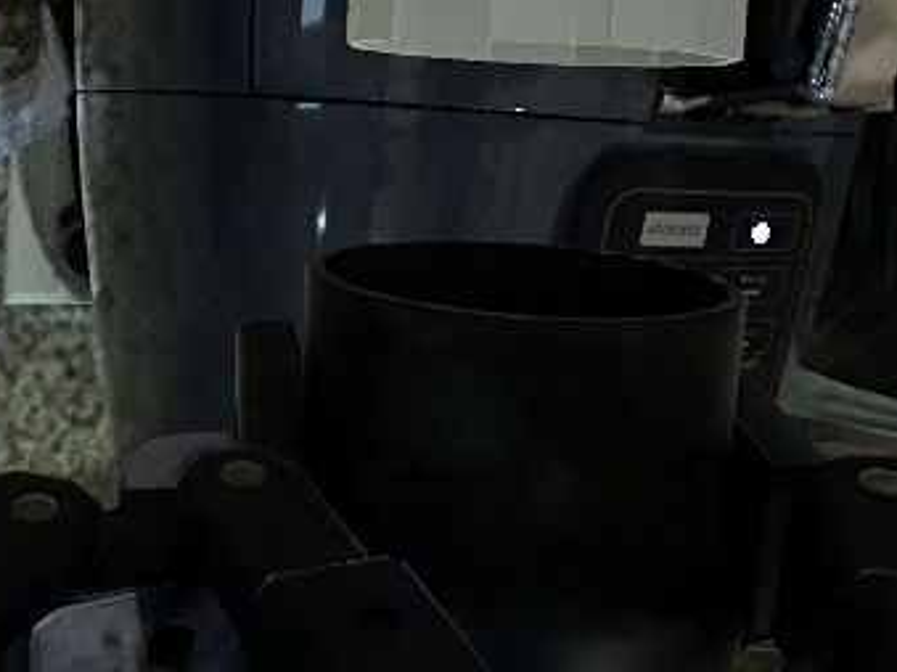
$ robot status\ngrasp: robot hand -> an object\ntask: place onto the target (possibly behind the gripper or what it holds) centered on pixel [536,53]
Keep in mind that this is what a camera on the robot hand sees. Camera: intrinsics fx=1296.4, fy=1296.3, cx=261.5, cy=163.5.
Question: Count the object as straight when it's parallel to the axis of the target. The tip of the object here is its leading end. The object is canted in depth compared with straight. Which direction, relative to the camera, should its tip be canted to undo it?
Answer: Away from the camera

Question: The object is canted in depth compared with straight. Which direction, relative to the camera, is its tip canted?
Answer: Toward the camera
